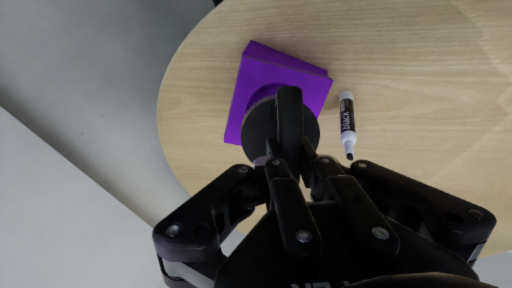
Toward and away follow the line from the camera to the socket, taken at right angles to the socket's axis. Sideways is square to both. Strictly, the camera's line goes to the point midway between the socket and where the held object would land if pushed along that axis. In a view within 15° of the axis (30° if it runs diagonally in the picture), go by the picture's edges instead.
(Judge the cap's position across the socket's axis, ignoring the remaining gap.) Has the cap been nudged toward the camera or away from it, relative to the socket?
Toward it
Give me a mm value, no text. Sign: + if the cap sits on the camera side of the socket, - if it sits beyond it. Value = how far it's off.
14.5
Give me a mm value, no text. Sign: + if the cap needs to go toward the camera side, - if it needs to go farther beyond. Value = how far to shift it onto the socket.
-14.5
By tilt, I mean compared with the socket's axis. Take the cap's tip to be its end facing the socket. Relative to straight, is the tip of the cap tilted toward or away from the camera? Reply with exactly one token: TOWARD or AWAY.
AWAY
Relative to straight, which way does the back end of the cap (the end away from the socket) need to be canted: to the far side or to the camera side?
Far side
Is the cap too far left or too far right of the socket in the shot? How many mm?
Left, 6.1 mm
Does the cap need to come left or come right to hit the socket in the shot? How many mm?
Right, 6.1 mm
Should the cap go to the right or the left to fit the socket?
It should go to the right.
